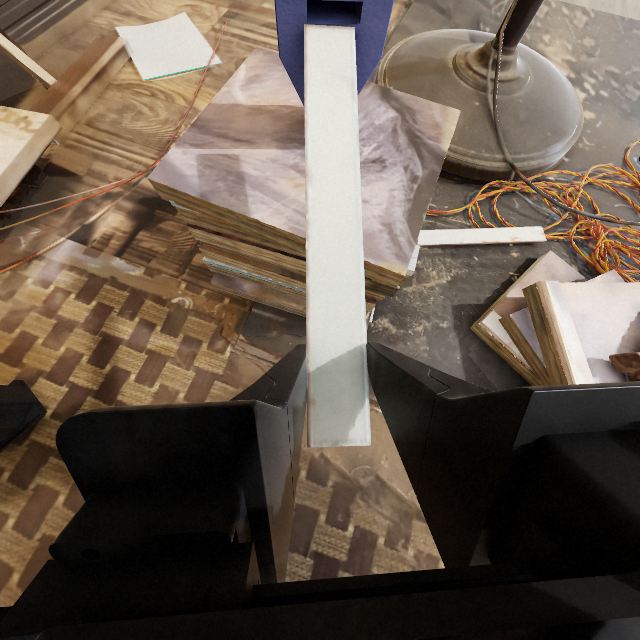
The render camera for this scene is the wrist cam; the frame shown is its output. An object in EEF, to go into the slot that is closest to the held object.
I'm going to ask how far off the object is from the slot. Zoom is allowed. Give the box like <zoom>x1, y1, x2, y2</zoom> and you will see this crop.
<zoom>240, 0, 470, 230</zoom>
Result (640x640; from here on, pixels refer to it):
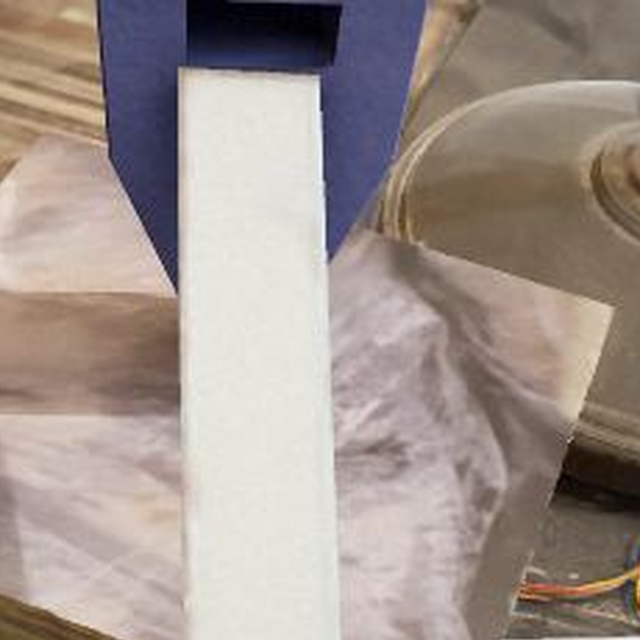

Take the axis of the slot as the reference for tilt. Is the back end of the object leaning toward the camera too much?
No

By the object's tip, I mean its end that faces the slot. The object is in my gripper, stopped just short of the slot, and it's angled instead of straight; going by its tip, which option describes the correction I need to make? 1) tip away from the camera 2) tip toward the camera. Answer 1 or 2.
1

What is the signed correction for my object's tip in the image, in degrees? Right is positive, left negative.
-7°

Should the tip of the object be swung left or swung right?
It should be swung left.

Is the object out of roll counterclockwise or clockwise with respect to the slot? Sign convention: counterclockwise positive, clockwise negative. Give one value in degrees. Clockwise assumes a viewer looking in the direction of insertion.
1

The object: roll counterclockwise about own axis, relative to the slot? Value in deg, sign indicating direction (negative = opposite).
1

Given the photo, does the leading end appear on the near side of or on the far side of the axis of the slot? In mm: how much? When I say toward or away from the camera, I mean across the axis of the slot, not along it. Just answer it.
3.2 mm to the far side

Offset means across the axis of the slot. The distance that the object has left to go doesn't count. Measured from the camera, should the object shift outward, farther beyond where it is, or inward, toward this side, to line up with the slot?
Inward

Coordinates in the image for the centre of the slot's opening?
(262, 35)

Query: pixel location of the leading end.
(247, 91)

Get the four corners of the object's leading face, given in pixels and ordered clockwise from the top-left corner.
(177, 67), (319, 74), (313, 113), (178, 106)

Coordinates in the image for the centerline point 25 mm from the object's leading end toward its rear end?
(250, 199)

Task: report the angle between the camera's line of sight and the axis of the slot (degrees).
22

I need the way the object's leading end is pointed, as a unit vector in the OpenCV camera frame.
[-0.02, -0.99, 0.12]

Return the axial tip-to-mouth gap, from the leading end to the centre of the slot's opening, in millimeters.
7.2

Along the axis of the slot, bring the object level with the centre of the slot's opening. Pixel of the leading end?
(243, 70)

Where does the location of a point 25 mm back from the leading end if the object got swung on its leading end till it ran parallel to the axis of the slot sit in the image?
(260, 169)
